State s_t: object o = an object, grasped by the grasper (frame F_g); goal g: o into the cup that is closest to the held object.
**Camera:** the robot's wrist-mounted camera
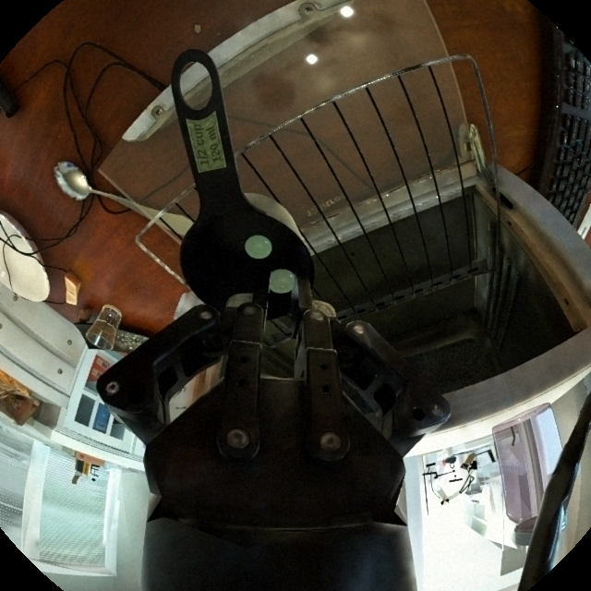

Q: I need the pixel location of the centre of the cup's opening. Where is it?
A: (246, 276)
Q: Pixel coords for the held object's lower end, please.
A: (281, 277)
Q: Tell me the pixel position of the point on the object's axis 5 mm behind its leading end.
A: (281, 283)
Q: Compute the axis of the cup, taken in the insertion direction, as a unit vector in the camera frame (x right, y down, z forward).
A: [0.01, -0.76, 0.65]
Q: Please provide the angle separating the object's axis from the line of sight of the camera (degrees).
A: 44
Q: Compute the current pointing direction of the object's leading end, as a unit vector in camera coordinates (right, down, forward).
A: [0.00, -0.75, 0.67]
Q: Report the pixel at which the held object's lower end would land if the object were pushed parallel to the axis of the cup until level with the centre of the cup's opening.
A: (281, 275)
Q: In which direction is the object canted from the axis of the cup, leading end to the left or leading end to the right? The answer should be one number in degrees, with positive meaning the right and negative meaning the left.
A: 0
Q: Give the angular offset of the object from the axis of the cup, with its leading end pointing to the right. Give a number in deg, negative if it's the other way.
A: 0
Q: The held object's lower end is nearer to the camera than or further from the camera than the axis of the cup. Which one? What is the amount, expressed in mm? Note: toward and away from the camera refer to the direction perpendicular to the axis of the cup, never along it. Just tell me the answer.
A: 4.9 mm nearer
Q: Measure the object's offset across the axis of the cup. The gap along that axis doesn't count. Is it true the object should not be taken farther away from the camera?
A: No
